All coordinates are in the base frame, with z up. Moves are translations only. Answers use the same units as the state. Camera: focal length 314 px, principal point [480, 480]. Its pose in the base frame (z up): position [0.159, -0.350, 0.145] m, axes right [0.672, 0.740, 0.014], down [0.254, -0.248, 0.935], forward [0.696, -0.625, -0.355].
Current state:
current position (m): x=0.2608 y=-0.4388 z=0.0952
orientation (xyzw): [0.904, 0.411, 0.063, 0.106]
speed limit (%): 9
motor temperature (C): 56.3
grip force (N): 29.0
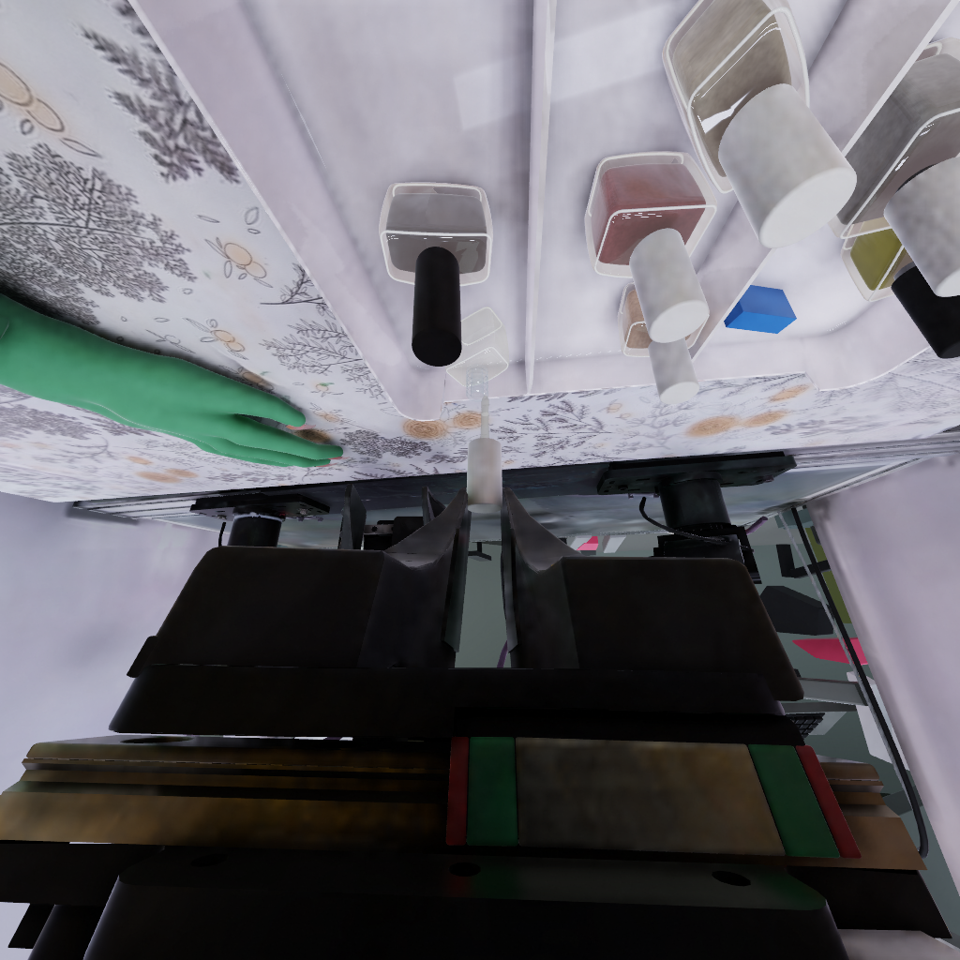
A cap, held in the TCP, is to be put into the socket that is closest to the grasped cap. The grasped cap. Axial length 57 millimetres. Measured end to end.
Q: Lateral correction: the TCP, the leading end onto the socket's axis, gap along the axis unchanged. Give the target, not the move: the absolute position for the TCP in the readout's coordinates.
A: x=0.2605 y=-0.4437 z=0.0952
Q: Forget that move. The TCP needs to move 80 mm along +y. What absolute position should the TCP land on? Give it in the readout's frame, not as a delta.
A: x=0.2608 y=-0.3588 z=0.0952
